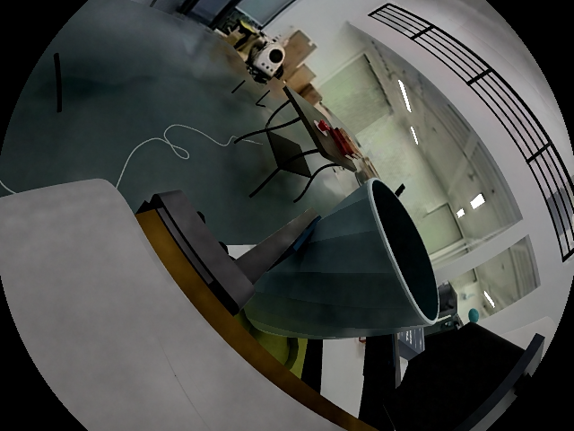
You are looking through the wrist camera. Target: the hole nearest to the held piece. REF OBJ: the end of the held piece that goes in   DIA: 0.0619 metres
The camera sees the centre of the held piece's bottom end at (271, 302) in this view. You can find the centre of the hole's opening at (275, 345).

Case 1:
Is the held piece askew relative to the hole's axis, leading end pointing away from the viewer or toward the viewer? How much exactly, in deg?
Away, 6°
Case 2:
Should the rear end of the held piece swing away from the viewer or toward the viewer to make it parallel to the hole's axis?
Away
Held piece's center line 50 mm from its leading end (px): (311, 289)
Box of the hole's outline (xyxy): [246, 313, 298, 376]
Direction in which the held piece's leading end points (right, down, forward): [-0.63, 0.48, 0.61]
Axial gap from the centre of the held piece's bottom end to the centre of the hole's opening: 14 mm
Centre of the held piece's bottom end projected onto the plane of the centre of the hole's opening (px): (261, 304)
